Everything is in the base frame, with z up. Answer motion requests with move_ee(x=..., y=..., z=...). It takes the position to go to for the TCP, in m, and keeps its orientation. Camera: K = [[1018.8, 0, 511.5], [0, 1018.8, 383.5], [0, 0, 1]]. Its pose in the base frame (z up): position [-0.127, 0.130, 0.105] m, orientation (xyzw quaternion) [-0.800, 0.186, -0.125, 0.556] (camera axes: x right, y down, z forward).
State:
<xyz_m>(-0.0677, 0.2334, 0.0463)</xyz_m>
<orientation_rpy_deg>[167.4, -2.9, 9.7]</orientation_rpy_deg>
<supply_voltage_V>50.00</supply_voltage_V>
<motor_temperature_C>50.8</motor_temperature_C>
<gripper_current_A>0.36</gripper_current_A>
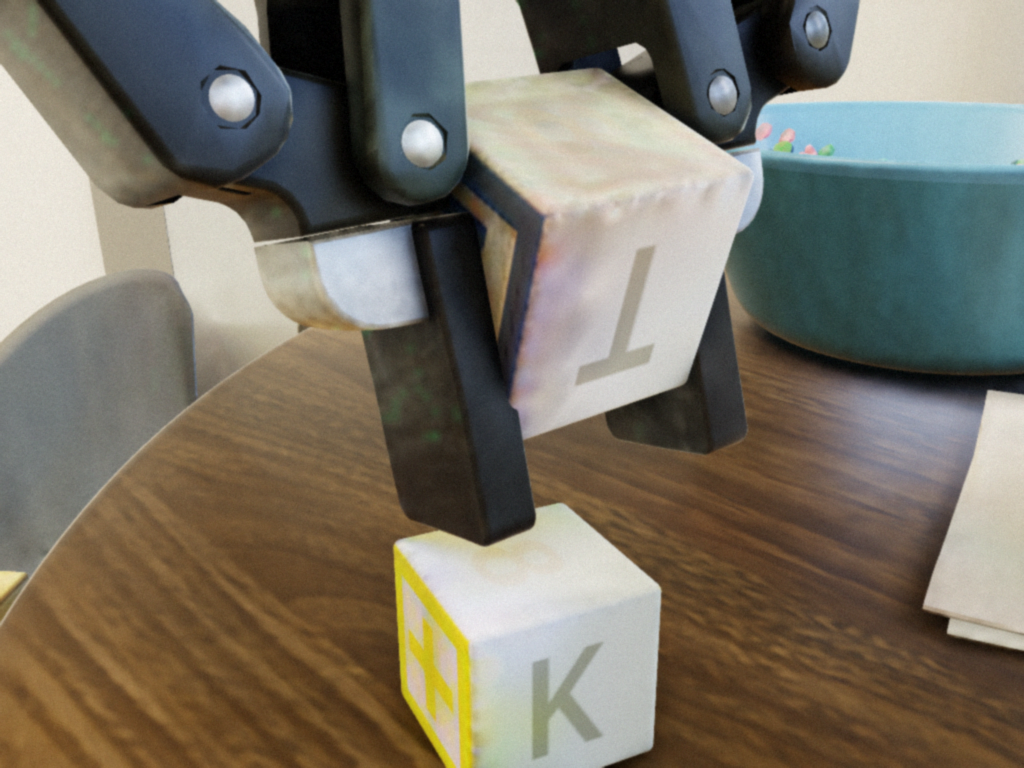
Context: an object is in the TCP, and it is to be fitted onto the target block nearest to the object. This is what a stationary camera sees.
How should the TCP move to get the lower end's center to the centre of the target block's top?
move_ee(x=-0.0673, y=0.2373, z=0.0128)
